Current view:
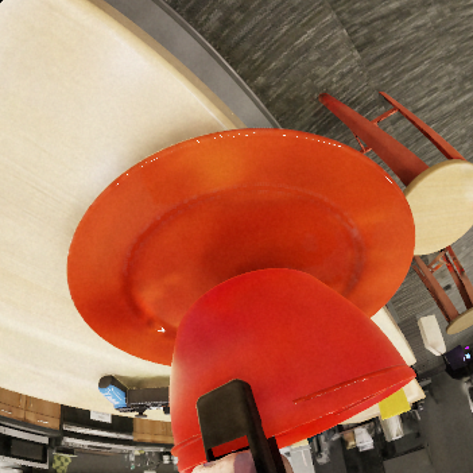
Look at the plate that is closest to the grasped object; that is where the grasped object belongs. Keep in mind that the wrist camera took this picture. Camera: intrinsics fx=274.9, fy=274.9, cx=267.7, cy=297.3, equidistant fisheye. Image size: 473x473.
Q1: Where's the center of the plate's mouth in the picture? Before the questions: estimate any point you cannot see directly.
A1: (248, 307)

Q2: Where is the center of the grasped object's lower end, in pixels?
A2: (254, 317)

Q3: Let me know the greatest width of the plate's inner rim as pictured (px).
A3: 335 px

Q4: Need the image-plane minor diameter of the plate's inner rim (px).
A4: 219 px

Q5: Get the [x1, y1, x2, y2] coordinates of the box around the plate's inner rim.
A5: [75, 143, 406, 369]

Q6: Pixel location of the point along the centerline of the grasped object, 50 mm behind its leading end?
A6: (282, 386)

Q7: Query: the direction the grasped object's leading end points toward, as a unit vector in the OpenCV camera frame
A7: [-0.34, -0.77, 0.53]

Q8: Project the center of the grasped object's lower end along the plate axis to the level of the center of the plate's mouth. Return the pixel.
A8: (250, 296)

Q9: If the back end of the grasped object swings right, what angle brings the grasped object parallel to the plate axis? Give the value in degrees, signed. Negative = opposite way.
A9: -9

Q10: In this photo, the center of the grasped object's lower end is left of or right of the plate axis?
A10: right

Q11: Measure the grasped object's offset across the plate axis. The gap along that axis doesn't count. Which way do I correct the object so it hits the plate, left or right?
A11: left

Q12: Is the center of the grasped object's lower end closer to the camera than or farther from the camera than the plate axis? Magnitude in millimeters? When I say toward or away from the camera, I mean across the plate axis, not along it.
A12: closer, 13.2 mm

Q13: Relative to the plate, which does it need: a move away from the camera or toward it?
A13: away
